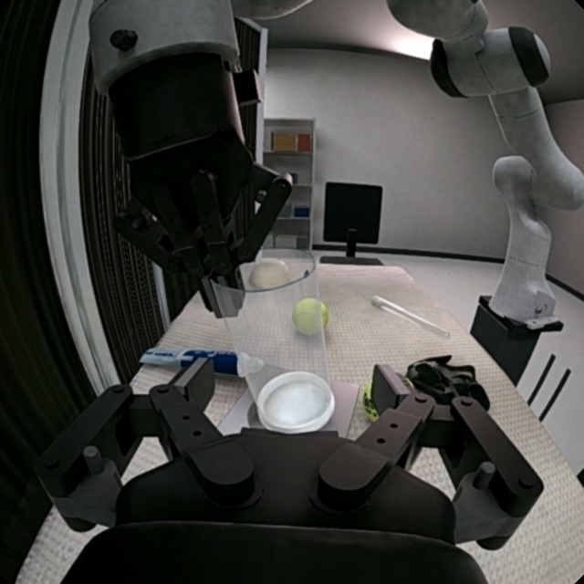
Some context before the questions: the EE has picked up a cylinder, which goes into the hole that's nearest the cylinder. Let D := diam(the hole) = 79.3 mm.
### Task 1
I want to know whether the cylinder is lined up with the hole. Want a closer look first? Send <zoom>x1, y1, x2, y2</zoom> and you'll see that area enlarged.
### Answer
<zoom>190, 190, 480, 480</zoom>
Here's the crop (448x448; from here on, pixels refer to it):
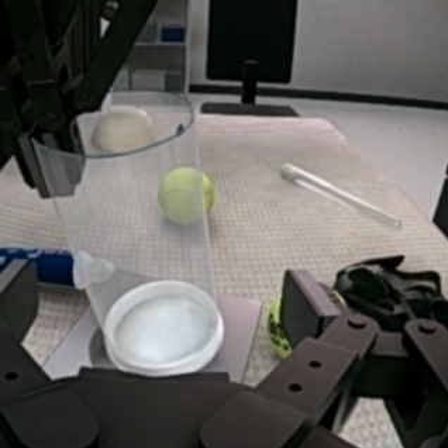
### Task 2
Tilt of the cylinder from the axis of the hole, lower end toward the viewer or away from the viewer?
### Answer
away
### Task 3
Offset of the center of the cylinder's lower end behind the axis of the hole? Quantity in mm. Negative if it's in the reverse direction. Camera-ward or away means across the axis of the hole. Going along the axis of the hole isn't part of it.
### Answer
-1.2
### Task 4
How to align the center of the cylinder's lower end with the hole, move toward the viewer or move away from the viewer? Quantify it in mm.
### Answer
away, 1.2 mm
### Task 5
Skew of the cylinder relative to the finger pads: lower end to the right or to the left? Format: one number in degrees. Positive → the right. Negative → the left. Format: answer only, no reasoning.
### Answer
1
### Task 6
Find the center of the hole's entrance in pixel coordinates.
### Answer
(147, 347)
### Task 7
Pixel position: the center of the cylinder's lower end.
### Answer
(163, 333)
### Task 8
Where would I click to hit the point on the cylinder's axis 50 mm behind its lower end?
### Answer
(151, 280)
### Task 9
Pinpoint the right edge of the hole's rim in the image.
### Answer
(206, 348)
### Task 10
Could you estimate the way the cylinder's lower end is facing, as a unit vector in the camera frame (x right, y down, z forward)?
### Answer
[0.15, 0.87, 0.47]
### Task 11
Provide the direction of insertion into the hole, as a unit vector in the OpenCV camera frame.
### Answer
[-0.02, 0.92, 0.38]
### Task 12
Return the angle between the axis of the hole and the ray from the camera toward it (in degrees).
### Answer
42 degrees
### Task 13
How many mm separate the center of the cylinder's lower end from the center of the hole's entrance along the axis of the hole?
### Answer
16.0 mm
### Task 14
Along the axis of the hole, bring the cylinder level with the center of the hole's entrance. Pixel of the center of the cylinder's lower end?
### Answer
(163, 349)
